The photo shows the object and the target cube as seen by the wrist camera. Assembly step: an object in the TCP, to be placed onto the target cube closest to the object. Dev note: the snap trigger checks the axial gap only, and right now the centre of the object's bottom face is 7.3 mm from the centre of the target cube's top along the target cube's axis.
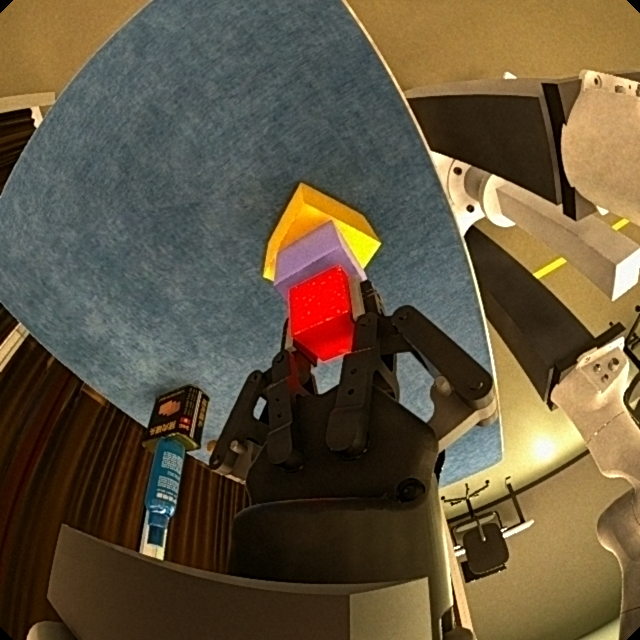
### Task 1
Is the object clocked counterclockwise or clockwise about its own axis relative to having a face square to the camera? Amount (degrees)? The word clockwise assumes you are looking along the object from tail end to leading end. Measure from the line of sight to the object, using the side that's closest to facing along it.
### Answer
23 degrees counterclockwise

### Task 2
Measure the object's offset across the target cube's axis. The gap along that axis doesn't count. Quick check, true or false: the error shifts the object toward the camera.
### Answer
True

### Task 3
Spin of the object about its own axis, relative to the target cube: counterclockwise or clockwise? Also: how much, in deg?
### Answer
0 degrees

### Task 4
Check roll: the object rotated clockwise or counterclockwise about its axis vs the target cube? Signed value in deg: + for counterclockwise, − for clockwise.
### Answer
0

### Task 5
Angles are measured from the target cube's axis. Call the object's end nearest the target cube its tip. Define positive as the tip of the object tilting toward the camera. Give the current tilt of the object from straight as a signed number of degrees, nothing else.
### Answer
14

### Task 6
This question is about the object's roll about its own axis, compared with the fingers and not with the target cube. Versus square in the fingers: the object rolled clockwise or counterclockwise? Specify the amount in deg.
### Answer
2 degrees clockwise

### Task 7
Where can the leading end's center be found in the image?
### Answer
(327, 293)

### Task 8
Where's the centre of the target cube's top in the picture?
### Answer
(326, 294)

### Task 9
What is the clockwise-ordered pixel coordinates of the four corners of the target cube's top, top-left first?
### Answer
(272, 285), (341, 244), (377, 302), (314, 335)

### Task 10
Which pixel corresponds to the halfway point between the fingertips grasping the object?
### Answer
(331, 307)

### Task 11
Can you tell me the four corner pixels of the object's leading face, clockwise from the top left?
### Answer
(288, 289), (339, 263), (364, 297), (317, 318)

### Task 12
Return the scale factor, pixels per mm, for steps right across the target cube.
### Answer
1.5

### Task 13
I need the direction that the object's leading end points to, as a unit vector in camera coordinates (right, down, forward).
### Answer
[-0.09, -0.78, 0.62]

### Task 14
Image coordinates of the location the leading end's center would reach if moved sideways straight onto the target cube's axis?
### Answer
(328, 300)

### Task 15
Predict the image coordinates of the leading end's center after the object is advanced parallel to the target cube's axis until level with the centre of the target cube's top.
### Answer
(326, 287)

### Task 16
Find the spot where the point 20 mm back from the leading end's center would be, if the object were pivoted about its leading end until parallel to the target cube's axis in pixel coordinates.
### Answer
(331, 312)

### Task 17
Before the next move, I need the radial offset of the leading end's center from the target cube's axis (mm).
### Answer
5.3
